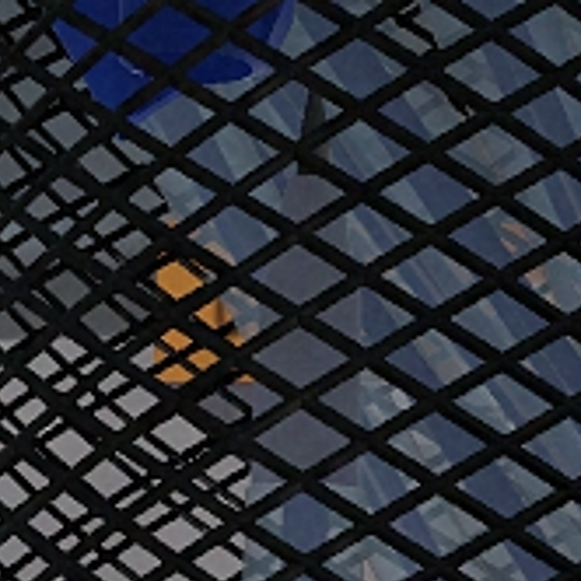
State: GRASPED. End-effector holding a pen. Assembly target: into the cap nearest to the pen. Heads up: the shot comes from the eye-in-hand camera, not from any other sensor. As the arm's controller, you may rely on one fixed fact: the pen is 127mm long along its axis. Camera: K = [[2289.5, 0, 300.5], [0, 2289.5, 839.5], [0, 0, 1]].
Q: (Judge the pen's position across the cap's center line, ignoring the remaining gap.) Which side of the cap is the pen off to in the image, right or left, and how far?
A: Right, 7.6 mm
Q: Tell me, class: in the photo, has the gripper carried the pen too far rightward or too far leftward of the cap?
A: It has carried it too far rightward.
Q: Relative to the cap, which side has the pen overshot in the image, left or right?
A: Right
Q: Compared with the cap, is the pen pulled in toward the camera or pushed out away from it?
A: Pulled in
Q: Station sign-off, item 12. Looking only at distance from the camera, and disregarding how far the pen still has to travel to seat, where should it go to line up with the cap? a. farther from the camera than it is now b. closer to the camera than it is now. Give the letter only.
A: a
